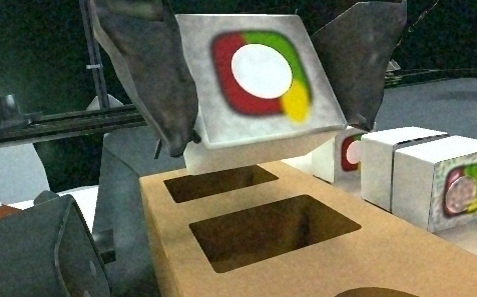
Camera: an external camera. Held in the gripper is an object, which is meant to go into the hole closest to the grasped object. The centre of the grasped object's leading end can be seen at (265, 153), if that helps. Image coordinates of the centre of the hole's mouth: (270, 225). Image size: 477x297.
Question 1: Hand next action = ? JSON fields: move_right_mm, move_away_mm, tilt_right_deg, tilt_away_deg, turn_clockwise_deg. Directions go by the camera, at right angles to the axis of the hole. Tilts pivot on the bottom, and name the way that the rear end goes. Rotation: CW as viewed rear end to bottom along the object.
{"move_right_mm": 0.1, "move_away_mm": 0.1, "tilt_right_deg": 14, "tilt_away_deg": -31, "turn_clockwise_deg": 0}
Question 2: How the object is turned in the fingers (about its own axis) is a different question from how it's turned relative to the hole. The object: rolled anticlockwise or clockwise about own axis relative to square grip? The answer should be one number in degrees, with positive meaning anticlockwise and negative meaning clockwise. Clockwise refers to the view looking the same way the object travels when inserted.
3
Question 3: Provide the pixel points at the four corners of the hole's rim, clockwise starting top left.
(187, 224), (306, 193), (365, 227), (216, 275)
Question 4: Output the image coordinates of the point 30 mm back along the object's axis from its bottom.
(235, 56)
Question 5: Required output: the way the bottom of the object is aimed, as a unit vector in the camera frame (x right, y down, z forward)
[0.23, 0.91, -0.34]
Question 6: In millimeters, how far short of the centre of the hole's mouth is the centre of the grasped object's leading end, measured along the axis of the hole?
21 mm
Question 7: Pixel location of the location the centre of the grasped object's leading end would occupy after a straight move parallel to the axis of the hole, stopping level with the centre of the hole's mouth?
(270, 226)
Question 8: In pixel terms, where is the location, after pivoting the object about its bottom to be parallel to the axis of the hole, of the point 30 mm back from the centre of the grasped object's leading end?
(258, 31)
